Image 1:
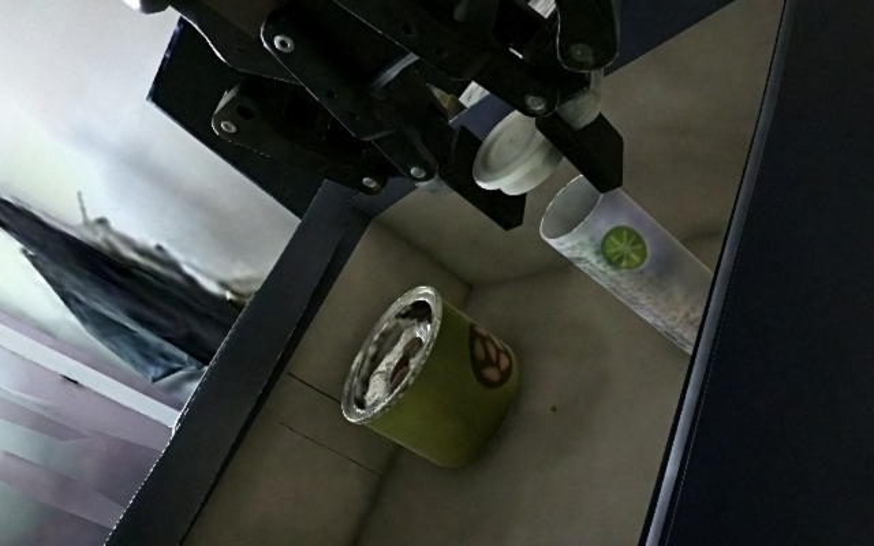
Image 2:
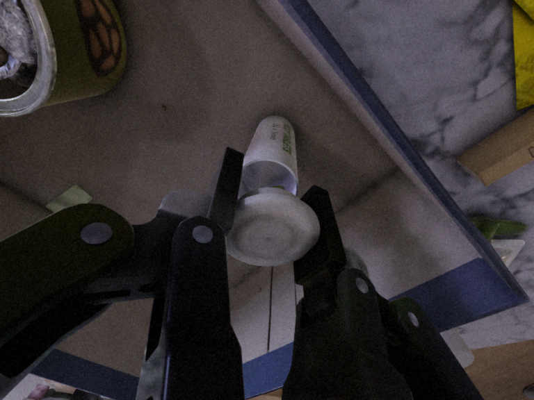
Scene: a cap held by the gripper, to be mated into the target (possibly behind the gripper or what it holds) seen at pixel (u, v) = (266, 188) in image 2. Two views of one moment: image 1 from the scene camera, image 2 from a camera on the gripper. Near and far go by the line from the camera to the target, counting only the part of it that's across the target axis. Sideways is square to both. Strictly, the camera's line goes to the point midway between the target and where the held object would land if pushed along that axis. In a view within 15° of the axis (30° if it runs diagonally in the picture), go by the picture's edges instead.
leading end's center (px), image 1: (532, 161)
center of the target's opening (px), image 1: (571, 205)
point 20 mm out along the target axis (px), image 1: (530, 170)
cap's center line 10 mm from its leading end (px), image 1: (514, 142)
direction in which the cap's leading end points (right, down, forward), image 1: [0.69, 0.53, 0.49]
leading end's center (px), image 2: (268, 216)
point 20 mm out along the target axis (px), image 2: (261, 214)
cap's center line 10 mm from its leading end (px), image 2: (269, 236)
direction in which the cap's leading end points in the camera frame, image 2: [-0.02, -0.64, 0.77]
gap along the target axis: 21.4 mm
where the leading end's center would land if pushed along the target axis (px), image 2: (272, 188)
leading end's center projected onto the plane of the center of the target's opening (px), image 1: (577, 199)
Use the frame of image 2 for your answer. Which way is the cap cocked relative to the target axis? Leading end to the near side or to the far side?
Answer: near side
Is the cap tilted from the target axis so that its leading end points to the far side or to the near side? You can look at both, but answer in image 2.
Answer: near side
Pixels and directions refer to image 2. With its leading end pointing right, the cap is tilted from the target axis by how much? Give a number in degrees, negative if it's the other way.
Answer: -7
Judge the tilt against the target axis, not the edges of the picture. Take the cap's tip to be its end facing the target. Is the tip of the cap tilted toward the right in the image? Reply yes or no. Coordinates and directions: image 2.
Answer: no
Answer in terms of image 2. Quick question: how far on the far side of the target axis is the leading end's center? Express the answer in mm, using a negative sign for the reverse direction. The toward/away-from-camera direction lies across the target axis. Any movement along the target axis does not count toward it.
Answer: -0.7
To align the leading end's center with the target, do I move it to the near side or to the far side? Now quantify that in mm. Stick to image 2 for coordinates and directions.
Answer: 0.7 mm to the far side
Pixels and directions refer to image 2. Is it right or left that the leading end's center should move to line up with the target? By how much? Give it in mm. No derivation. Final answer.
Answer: 2.7 mm left
